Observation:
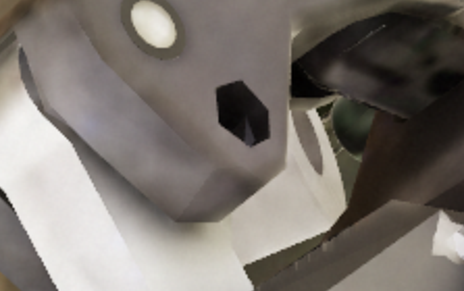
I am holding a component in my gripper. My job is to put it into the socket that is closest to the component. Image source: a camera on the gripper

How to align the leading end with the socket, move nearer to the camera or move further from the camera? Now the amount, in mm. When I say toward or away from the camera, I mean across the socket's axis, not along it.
Further, 1.9 mm

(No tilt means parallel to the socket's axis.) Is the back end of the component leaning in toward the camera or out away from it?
toward
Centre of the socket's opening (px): [307, 134]
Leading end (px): [349, 138]
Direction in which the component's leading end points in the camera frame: [-0.67, 0.69, 0.27]
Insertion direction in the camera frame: [-0.91, 0.40, 0.11]
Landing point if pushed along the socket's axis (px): [312, 153]
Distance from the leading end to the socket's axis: 3.5 mm
